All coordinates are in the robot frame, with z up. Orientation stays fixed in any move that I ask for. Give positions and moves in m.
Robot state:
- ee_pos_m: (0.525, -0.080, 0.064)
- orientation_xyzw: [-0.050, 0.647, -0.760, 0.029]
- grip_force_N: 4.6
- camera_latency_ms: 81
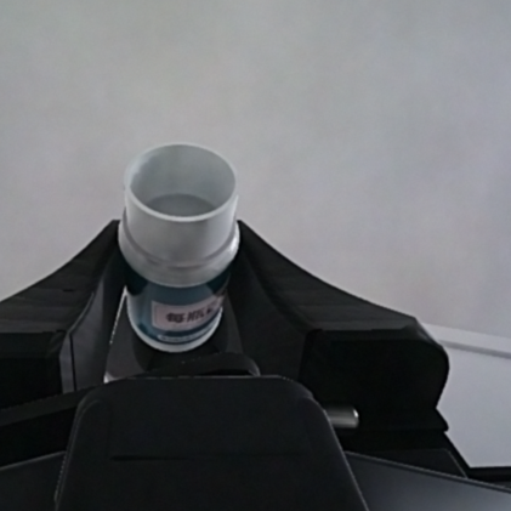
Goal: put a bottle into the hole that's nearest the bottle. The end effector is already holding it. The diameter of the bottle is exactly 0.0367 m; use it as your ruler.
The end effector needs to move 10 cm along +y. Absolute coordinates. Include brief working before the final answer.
Now at (0.525, -0.080, 0.064)
Move by (0.000, 0.100, 0.000)
x: 0.525 + 0.000 = 0.525
y: -0.080 + 0.100 = 0.020
z: 0.064 + 0.000 = 0.064
Final answer: (0.525, 0.020, 0.064)
